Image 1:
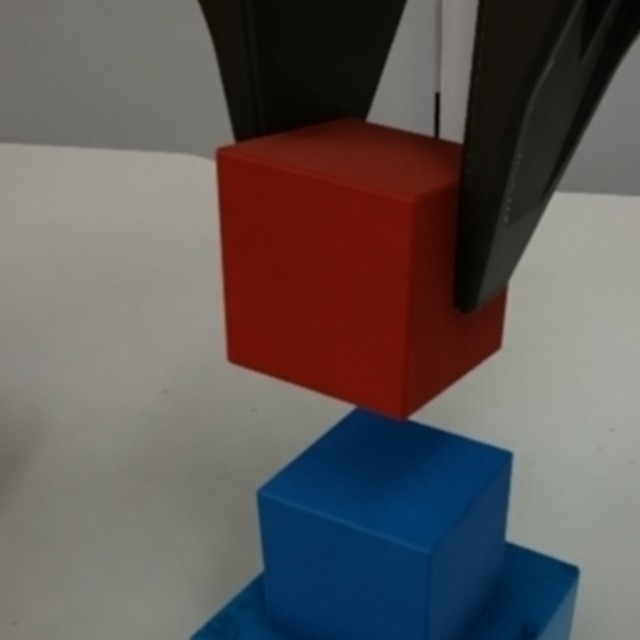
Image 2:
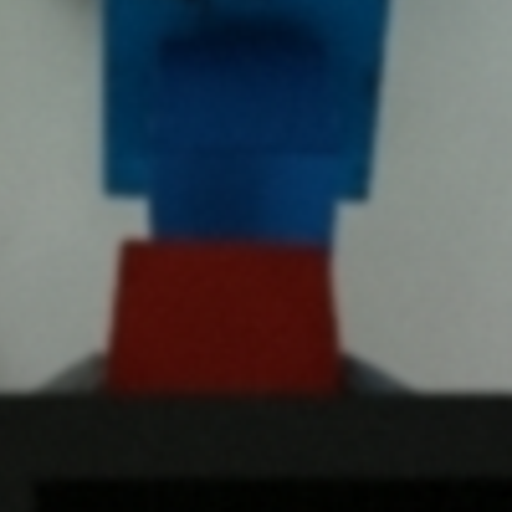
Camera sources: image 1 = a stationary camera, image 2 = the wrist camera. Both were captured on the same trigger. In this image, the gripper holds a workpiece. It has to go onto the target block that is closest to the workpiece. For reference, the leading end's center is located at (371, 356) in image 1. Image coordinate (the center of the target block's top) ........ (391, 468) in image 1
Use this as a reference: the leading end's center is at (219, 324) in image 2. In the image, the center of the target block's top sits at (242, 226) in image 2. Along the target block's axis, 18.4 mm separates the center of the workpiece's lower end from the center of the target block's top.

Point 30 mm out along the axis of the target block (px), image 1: (391, 287)
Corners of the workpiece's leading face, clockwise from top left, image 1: (225, 363), (345, 302), (502, 349), (403, 424)
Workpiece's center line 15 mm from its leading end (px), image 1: (374, 255)
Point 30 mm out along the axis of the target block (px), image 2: (244, 399)
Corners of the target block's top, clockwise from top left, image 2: (147, 148), (342, 150), (331, 299), (148, 297)
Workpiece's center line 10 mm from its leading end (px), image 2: (219, 383)
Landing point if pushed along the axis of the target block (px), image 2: (221, 224)
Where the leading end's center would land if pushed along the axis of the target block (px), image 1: (372, 461)
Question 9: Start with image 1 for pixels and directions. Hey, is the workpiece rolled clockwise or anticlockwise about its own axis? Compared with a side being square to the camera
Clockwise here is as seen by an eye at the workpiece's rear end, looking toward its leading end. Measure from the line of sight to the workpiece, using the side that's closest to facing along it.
Clockwise
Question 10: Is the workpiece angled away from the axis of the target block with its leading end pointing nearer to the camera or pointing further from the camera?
Nearer
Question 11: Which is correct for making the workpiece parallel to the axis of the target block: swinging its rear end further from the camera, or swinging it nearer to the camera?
Nearer
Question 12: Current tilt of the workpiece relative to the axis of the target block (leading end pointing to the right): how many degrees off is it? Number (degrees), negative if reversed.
-2
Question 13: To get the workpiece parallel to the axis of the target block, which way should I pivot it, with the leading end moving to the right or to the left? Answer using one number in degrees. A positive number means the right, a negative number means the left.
2
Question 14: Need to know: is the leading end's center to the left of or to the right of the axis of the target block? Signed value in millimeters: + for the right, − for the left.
-3
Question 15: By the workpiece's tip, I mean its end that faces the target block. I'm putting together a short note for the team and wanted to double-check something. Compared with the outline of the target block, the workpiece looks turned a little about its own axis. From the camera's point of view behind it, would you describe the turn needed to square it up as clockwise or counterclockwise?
Counterclockwise
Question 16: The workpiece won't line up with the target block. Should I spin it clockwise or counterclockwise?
Spin it 2° counterclockwise.
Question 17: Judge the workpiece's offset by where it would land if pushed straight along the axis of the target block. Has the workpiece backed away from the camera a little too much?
Yes
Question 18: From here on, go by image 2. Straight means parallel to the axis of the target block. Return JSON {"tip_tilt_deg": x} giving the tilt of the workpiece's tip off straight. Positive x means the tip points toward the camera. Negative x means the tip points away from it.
{"tip_tilt_deg": -4}
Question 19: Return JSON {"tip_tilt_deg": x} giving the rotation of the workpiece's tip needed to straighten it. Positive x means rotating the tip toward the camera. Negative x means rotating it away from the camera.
{"tip_tilt_deg": 4}
